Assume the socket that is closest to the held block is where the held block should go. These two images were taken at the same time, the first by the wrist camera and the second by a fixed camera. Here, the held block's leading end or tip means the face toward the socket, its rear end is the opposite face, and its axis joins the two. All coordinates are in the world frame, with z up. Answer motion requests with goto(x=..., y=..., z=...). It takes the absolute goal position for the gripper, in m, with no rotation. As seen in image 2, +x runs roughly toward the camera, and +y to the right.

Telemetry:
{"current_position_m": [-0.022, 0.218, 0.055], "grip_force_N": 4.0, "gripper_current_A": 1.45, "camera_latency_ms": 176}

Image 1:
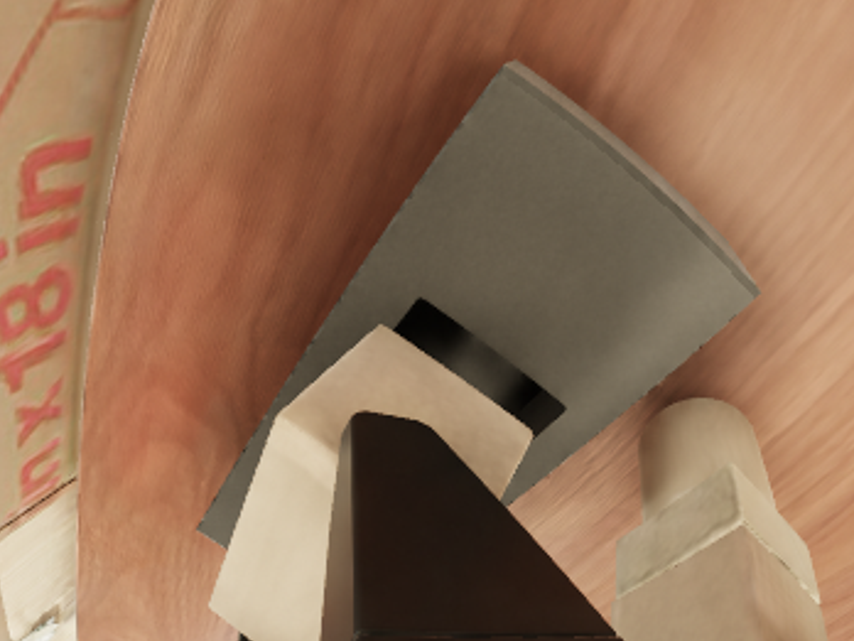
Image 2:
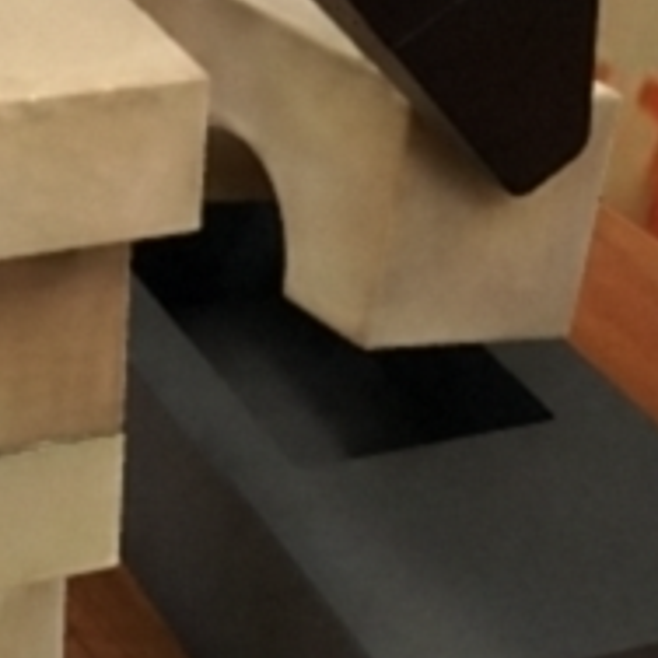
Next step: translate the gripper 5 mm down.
goto(x=-0.022, y=0.218, z=0.050)
